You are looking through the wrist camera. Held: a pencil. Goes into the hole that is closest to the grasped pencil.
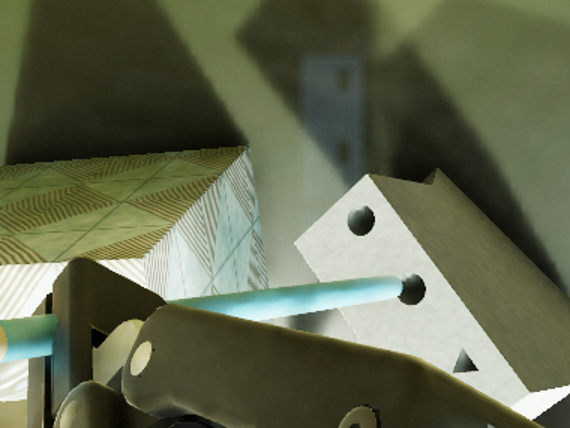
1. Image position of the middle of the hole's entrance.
[410, 289]

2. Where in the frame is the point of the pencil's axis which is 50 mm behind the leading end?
[310, 297]

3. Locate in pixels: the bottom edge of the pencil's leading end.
[392, 298]

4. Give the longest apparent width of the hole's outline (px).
33 px

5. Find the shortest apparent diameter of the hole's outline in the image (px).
30 px

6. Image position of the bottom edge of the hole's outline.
[410, 305]

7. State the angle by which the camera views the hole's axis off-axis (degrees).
25.9°

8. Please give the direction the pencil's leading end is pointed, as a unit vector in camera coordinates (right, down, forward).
[0.58, -0.02, 0.81]

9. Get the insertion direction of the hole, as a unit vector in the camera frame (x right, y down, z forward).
[0.64, 0.04, 0.77]

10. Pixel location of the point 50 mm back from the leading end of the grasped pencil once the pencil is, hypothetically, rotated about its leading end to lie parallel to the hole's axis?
[298, 284]

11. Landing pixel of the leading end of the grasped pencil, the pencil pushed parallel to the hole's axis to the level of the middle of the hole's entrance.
[417, 286]

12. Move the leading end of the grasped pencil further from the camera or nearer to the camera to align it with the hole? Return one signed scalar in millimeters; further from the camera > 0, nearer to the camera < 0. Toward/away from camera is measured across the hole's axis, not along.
2.1

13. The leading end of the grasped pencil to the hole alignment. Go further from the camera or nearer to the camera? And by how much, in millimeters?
further, 2.1 mm

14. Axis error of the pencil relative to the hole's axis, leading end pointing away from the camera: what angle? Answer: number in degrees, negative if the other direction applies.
3.8

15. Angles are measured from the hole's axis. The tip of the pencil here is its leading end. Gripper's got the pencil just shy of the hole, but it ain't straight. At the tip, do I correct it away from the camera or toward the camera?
Toward

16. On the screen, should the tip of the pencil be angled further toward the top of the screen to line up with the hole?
No

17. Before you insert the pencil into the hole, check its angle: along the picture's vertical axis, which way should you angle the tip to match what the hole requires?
Down

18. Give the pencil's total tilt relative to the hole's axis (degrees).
5.2°
